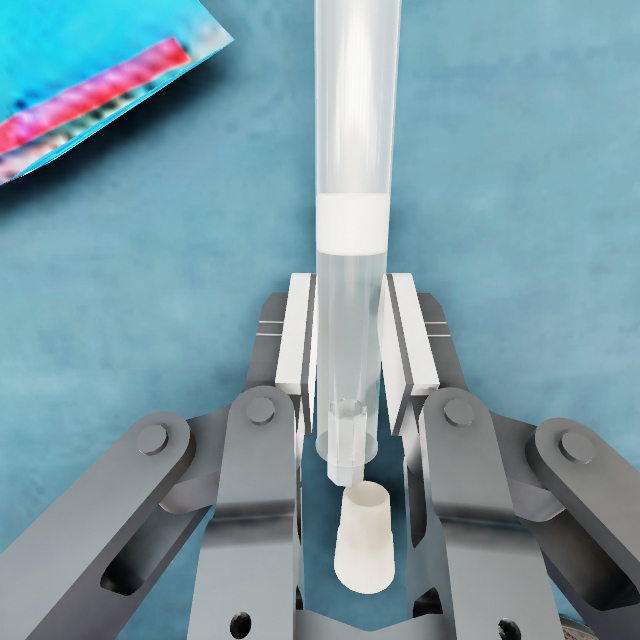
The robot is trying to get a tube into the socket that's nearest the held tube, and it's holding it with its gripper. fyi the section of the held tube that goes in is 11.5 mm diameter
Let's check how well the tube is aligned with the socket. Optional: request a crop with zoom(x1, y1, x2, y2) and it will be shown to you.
zoom(220, 330, 450, 560)
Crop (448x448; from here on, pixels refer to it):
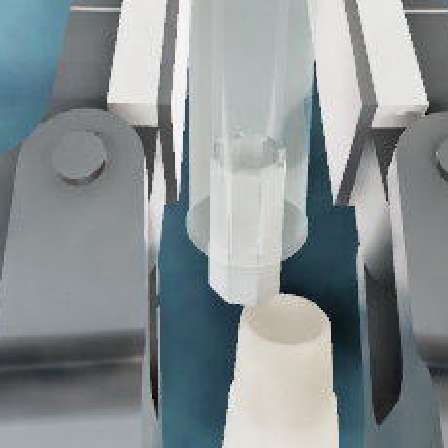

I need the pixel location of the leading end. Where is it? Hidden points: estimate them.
x=245, y=278

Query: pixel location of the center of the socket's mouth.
x=285, y=318

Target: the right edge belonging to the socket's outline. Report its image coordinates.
x=325, y=321

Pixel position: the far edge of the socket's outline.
x=284, y=294

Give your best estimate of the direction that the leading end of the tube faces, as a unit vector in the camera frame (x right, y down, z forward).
[0.00, 0.94, 0.33]

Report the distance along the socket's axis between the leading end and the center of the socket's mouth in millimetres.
4 mm

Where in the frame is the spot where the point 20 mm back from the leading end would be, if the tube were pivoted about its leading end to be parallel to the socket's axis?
x=248, y=166

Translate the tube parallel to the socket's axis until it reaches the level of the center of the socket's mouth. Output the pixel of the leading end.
x=245, y=300

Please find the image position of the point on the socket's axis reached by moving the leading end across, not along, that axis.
x=285, y=295

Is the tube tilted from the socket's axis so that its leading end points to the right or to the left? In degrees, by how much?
0 degrees

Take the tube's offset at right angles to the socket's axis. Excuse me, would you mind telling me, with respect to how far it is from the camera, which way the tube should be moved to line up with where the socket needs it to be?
Nearer the camera

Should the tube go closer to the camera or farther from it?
Closer

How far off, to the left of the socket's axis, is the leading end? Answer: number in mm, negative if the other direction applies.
+7

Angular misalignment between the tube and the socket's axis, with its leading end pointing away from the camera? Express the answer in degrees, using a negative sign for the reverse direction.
+10
